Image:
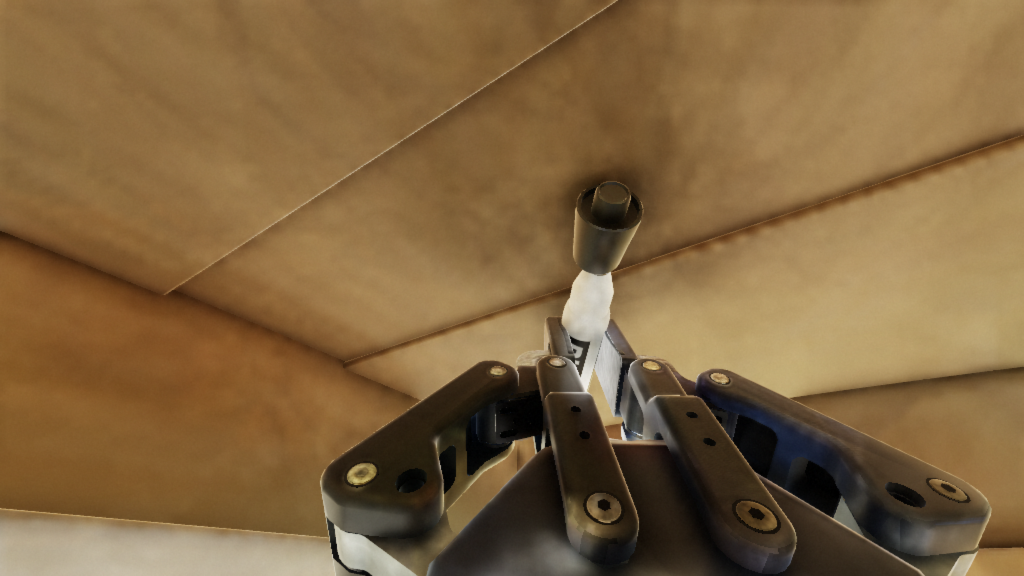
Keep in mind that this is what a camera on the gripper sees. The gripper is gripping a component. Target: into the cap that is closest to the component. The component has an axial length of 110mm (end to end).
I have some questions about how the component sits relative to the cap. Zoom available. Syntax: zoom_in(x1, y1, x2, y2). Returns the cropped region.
zoom_in(530, 200, 680, 350)
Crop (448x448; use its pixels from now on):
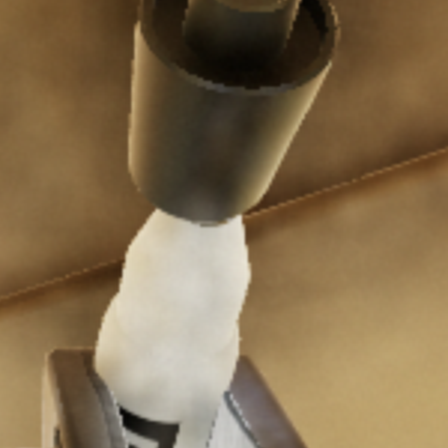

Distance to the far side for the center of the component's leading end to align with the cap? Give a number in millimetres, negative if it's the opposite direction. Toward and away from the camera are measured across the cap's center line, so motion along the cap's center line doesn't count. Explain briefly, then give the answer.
Leading end at (203, 202), cap at (198, 167)
Gap along the axis ≈ 3.5 mm
Pushed straight in, it lands at (209, 182)
Its miss has a component of 11.9 px to the near side
Scale that way ≈ 7.02 px/mm
Offset = 11.9 / 7.02 = 1.7 mm
So: +1.7

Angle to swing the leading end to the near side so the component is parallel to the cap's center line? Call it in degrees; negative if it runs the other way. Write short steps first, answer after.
Leading end at (203, 202)
30 mm back along its center line: (160, 376)
If it were straight, that would be at (163, 340)
The difference has a component of 38.1 px to the near side
At about 6.55 px/mm, that's 38.1 / 6.55 = 5.8 mm
Its back end leans asin(5.8 / 30) = 11° that way, so its leading end points to the far side
So: +11

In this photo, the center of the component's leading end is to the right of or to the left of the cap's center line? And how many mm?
1.6 mm right
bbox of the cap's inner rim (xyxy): [131, 117, 265, 221]
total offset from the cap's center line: 2.3 mm
